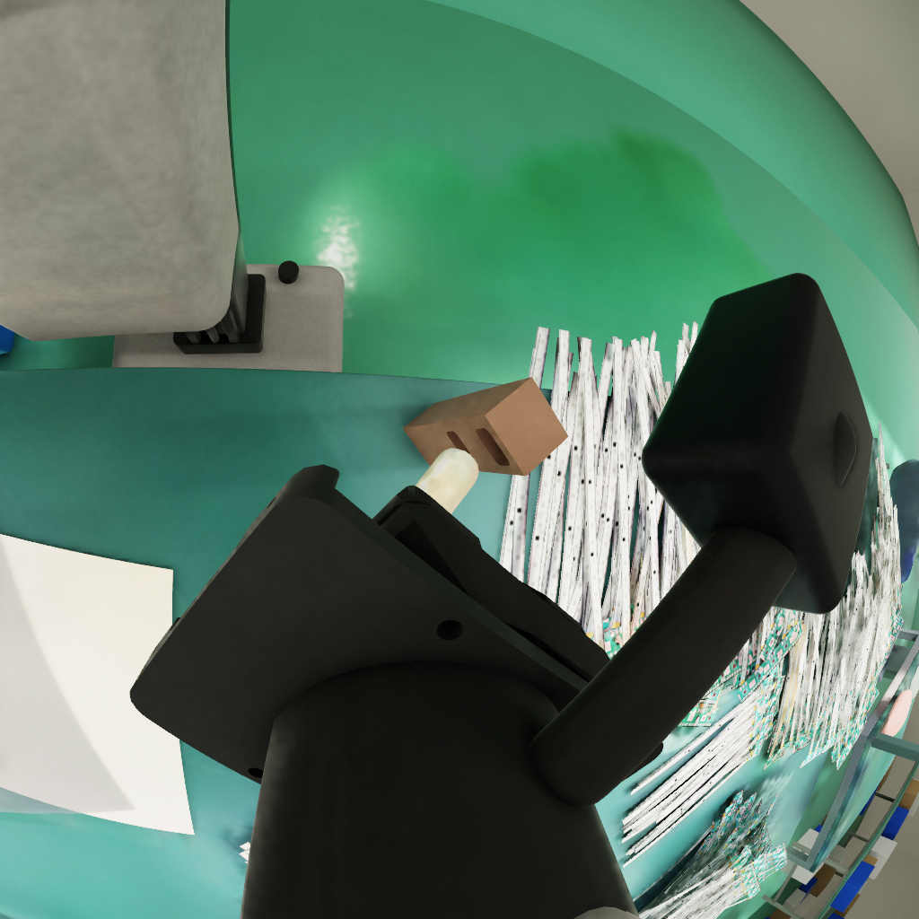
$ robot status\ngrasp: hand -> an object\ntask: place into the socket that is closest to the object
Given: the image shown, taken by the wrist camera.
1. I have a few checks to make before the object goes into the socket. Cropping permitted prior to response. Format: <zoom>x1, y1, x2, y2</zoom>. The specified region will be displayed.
<zoom>390, 380, 520, 510</zoom>
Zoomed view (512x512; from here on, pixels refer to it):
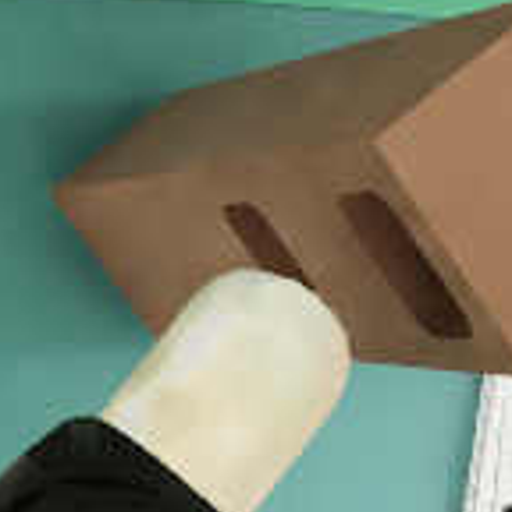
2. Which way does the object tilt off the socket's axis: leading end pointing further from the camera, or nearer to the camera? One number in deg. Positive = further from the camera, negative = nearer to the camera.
-3
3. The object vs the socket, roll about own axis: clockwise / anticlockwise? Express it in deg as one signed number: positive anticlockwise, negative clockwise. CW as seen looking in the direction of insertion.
-15
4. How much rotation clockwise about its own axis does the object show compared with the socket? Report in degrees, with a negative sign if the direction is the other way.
15
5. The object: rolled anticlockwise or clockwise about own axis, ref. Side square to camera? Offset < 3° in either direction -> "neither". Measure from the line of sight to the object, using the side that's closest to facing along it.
clockwise
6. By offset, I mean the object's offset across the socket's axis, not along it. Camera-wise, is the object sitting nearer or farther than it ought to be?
nearer
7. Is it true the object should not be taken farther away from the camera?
No
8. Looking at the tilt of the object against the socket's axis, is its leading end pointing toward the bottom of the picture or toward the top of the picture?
up
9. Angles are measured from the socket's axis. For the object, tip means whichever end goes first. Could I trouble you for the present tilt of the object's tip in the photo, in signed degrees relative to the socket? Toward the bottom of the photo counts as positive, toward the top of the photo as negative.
-11°
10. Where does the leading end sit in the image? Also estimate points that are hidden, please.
(307, 298)
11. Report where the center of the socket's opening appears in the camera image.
(404, 266)
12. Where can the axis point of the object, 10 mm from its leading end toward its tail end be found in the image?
(246, 376)
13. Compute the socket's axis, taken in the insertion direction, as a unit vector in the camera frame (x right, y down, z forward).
[0.73, -0.61, 0.30]
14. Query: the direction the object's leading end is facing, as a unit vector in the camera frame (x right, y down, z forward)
[0.60, -0.76, 0.24]
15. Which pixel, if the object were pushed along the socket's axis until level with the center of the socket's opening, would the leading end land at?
(390, 229)
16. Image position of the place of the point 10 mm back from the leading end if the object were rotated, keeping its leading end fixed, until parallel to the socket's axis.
(232, 361)
